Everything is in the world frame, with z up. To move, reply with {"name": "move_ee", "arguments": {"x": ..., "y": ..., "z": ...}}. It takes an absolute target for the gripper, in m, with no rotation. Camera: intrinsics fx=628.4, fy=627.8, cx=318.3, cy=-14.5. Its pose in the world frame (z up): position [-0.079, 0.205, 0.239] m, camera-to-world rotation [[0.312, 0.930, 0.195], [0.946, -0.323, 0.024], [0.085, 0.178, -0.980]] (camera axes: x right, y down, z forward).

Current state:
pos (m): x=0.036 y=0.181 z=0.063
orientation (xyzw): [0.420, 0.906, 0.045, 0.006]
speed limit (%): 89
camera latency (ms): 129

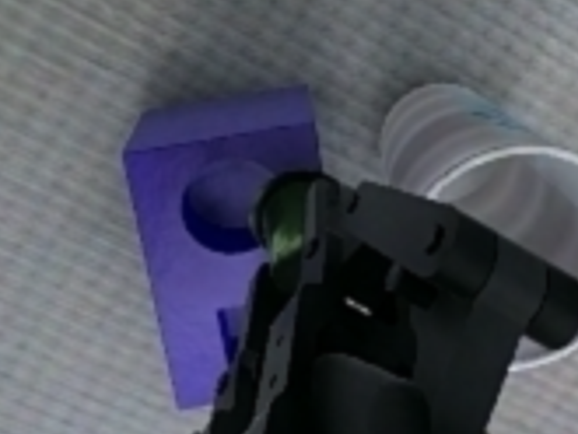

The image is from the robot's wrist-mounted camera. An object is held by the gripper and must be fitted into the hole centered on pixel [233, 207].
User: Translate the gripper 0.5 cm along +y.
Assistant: {"name": "move_ee", "arguments": {"x": 0.036, "y": 0.186, "z": 0.063}}
